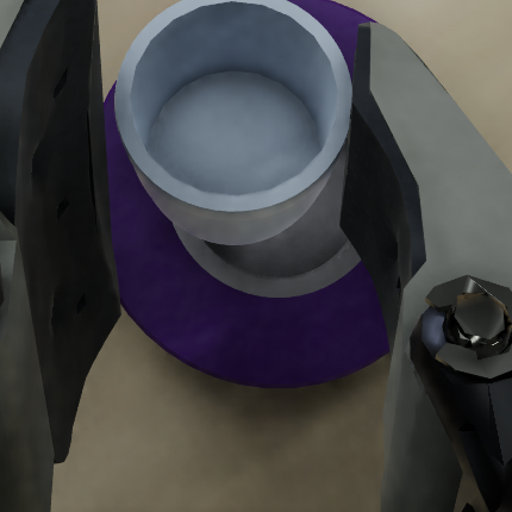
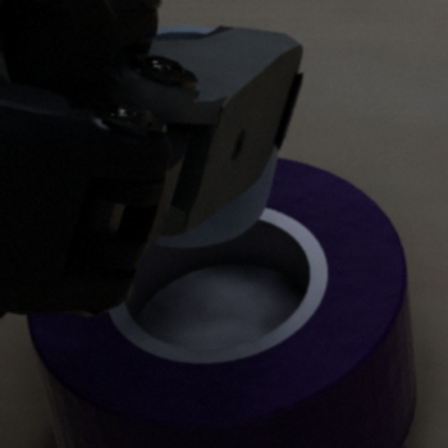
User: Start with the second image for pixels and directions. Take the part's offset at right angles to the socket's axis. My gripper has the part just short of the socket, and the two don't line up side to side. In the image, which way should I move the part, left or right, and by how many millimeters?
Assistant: Right, 3.1 mm

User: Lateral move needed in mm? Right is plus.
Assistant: 3.1 mm

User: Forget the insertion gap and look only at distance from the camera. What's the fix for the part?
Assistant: Move it toward the camera.

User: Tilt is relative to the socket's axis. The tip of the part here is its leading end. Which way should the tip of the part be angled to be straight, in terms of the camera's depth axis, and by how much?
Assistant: Away from the camera, 9°

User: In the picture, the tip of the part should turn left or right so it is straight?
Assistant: right

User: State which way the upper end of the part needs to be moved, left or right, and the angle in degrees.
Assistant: Left, 10 degrees
